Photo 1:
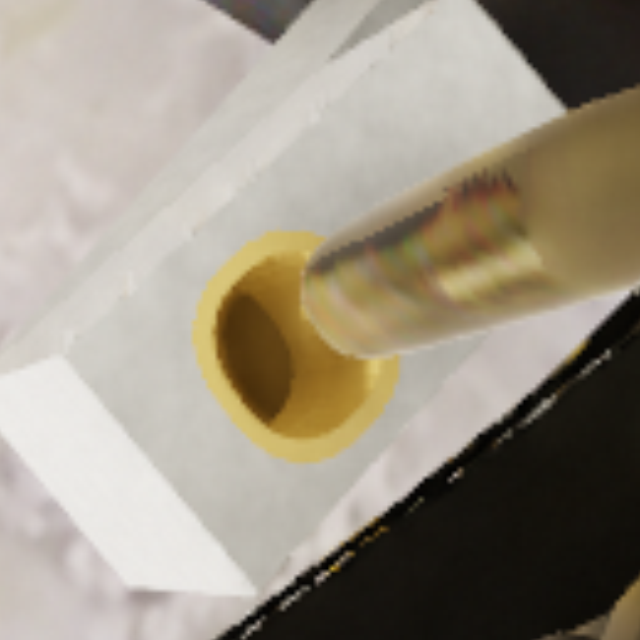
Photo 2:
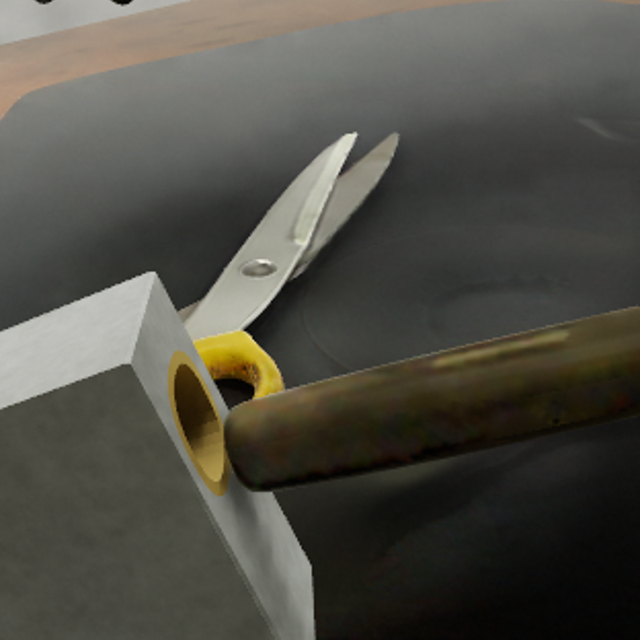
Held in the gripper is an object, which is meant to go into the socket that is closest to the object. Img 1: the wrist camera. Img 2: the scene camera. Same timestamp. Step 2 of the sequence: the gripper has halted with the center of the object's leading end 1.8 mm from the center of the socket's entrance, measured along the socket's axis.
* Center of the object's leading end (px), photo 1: (349, 295)
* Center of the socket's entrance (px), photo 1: (299, 343)
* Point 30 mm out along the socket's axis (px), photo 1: (425, 310)
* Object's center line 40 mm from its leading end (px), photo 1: (565, 214)
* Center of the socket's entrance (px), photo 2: (199, 420)
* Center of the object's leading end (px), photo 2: (231, 451)
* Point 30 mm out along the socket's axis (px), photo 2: (429, 345)
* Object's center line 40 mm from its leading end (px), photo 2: (561, 377)
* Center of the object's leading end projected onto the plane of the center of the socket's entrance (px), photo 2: (218, 455)
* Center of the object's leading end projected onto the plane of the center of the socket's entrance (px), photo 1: (342, 297)
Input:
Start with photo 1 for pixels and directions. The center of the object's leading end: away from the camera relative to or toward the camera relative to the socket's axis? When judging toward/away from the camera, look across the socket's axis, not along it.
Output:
Away
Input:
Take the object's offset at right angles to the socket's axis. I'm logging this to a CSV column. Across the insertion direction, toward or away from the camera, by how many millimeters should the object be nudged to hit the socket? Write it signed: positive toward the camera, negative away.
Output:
5.1
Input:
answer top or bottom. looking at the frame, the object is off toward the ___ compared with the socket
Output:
top
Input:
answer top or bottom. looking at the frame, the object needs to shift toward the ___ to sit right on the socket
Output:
bottom
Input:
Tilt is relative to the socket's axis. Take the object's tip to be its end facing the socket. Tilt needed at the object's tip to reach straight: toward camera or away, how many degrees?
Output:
Away, 4°
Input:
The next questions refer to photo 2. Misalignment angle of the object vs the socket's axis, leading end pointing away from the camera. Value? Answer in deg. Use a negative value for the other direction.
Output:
-2
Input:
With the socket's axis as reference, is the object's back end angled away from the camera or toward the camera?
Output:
Away
